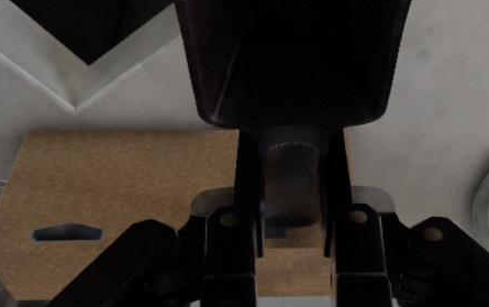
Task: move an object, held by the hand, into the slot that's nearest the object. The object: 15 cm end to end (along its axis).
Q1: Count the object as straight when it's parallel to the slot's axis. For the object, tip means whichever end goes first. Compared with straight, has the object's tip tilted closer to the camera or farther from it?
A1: Farther from the camera.
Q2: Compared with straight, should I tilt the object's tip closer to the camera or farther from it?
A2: Closer to the camera.
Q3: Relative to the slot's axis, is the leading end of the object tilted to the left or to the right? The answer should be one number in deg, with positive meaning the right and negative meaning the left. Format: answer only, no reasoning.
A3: 1
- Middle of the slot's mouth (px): (252, 230)
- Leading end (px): (288, 225)
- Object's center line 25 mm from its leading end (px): (287, 204)
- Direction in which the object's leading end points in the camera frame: [-0.03, 0.31, 0.95]
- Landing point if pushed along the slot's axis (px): (288, 229)
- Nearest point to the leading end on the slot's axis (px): (252, 227)
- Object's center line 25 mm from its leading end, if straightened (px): (287, 186)
